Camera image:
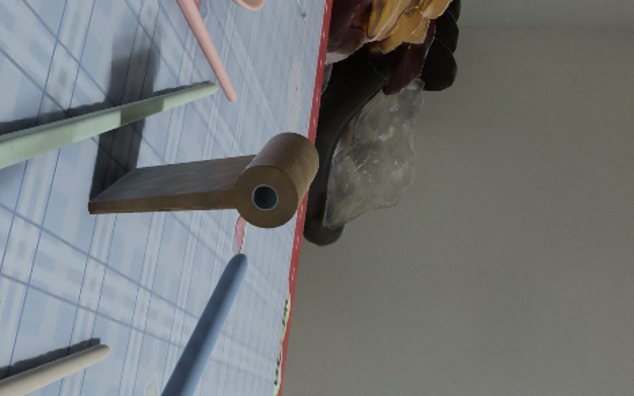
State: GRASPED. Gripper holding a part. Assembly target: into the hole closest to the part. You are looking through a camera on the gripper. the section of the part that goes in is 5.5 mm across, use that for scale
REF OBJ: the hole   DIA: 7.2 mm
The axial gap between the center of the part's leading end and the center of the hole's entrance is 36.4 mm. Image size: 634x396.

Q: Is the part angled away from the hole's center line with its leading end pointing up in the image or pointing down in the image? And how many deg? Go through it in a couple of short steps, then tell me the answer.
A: Leading end at (242, 255)
30 mm back along its center line: (207, 331)
If it were straight, that would be at (209, 310)
The difference has a component of 23.3 px down in the image
At about 4.09 px/mm, that's 23.3 / 4.09 = 5.7 mm
Its back end leans asin(5.7 / 30) = 11° that way, so its leading end points up in the image
So: 11° up
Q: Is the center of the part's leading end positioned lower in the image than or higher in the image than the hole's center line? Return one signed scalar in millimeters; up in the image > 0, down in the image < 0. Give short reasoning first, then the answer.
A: Leading end at (242, 255), hole at (265, 197)
Gap along the axis ≈ 36.4 mm
Pushed straight in, it lands at (272, 207)
Its miss has a component of 8.4 px down in the image
Scale that way ≈ 3.17 px/mm
Offset = 8.4 / 3.17 = 2.6 mm
So: -2.6
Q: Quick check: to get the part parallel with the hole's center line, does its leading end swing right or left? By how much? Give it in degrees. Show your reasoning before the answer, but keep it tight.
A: Leading end at (242, 255)
30 mm back along its center line: (207, 331)
If it were straight, that would be at (209, 310)
The difference has a component of 2.4 px left
At about 4.5 px/mm, that's 2.4 / 4.5 = 0.5 mm
Its back end leans asin(0.5 / 30) = 1° that way, so its leading end points right
So: 1° left
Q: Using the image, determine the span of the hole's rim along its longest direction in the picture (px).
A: 25
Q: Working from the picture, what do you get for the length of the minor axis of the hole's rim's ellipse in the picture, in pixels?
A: 23
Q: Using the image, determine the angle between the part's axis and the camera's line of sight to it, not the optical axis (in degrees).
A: 38
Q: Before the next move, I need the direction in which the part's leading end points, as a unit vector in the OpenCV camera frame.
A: [0.34, -0.47, 0.81]
